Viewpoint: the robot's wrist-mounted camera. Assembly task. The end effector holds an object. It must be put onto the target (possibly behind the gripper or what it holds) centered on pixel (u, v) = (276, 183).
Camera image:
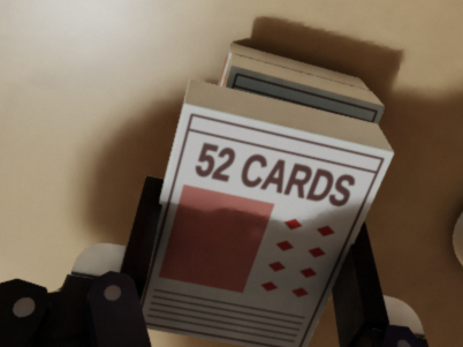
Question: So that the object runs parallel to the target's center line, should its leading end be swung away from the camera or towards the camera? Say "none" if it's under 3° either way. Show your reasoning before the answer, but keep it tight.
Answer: If it were straight, the object would be seen about 34° from end-on
It's seen about 39° from end-on
Its rear end leans 39 - 34 = 5° away from the camera, so its leading end points towards the camera
Final answer: away

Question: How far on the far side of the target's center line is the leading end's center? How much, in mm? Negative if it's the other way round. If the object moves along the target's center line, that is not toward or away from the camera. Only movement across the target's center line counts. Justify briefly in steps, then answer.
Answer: Leading end at (249,209), target at (276,183)
Gap along the axis ≈ 26.3 mm
Pushed straight on, it lands at (247,172)
Its miss has a component of 14.8 px towards the camera
Scale that way ≈ 2.13 px/mm
Offset = 14.8 / 2.13 = 6.9 mm
Final answer: -6.9

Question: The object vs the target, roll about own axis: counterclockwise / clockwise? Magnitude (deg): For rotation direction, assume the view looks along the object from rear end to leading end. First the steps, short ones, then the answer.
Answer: Across its leading end, its midline runs from (161,190) to (334,227)
Matched to the target, that would run from (161,189) to (333,228)
So it's rolled about 1° counterclockwise
Final answer: 1° counterclockwise

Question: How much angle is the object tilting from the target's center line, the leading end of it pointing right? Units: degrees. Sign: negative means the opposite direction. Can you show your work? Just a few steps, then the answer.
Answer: Leading end at (249,209)
10 mm back along its center line: (250,228)
If it were straight, that would be at (250,226)
The difference has a component of 0.6 px left
At about 2.93 px/mm, that's 0.6 / 2.93 = 0.2 mm
Its rear end leans asin(0.2 / 10) = 1° that way, so its leading end points right
Final answer: 1

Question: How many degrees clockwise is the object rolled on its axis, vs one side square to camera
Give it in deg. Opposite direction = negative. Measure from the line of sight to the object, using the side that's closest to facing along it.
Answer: 17
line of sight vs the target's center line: 31°
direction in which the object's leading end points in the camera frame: [-0.02, -0.35, 0.94]
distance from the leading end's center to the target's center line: 13.6 mm
